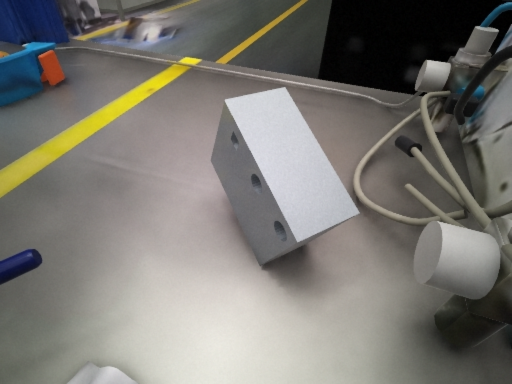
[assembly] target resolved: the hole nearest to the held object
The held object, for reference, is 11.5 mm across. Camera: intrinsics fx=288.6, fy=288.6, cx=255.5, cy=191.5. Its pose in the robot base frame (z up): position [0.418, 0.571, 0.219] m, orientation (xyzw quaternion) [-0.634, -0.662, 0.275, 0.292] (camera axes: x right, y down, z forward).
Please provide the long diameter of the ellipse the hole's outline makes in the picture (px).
22
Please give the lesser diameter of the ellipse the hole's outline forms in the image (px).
9
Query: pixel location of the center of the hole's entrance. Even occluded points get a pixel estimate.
[256, 184]
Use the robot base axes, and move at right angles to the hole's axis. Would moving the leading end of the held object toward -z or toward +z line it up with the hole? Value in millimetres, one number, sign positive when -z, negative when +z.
-3.4
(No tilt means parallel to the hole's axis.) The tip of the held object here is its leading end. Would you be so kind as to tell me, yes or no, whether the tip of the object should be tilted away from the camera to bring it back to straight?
Yes
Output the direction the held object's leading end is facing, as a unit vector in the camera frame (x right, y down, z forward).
[0.86, -0.43, 0.29]
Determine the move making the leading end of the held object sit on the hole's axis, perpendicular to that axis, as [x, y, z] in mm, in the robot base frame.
[5.6, 3.4, 3.4]
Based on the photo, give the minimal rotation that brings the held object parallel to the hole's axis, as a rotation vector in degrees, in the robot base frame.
[-7, -4, -1]
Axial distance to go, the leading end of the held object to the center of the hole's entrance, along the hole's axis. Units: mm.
133.6 mm
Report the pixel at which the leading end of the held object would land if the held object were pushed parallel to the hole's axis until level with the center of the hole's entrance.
[251, 182]
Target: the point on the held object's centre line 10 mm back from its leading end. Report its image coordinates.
[16, 265]
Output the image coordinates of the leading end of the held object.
[37, 256]
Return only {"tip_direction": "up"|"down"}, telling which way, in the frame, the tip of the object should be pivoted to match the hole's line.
{"tip_direction": "down"}
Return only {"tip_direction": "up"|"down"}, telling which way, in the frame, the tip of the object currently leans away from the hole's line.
{"tip_direction": "up"}
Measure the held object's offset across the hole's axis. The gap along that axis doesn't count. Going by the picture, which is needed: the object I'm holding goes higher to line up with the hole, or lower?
lower
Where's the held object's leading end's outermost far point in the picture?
[41, 254]
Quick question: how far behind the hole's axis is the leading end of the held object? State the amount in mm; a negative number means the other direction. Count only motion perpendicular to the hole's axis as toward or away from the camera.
7.0
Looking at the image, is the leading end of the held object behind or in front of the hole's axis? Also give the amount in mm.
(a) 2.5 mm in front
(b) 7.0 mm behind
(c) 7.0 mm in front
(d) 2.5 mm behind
b
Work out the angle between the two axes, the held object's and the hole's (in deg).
9
